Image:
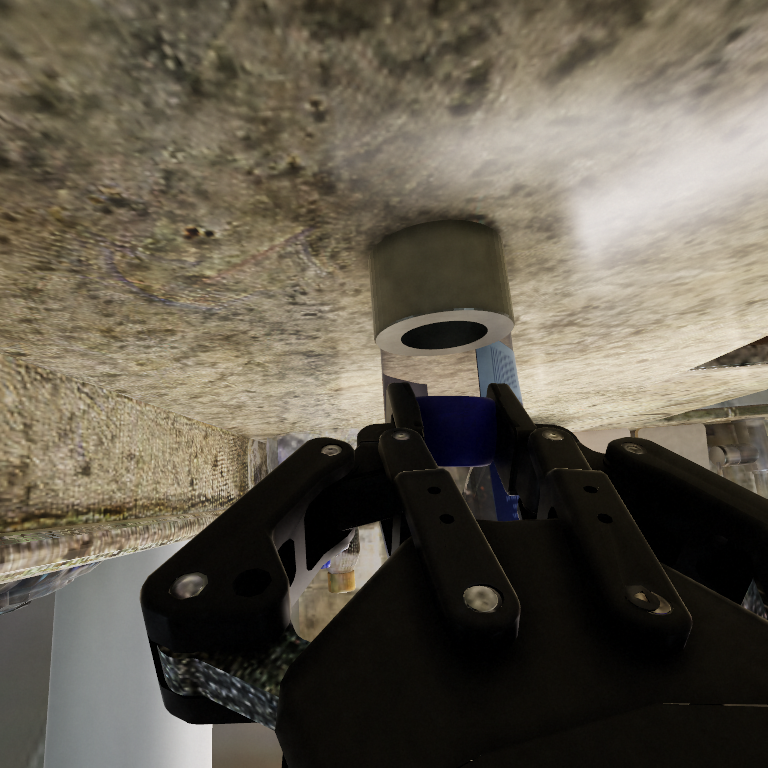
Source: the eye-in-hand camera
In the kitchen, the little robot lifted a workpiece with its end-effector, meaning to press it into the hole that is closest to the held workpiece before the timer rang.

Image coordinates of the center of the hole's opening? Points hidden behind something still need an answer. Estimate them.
[443, 336]

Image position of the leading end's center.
[450, 398]

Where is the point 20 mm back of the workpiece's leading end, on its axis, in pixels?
[449, 456]

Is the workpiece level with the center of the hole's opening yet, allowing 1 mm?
no

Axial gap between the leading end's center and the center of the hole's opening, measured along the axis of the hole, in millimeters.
24.8 mm

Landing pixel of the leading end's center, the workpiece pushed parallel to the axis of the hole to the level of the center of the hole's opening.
[442, 330]

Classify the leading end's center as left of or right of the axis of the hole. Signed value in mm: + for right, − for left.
0.0

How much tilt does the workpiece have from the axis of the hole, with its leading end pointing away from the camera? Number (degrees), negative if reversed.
-6

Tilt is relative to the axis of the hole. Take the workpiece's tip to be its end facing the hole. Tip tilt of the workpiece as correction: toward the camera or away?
As correction, the tip should be tilted 6° away from the camera.

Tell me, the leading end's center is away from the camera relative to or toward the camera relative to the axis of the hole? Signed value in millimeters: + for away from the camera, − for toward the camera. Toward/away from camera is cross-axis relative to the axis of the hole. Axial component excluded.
-7.3
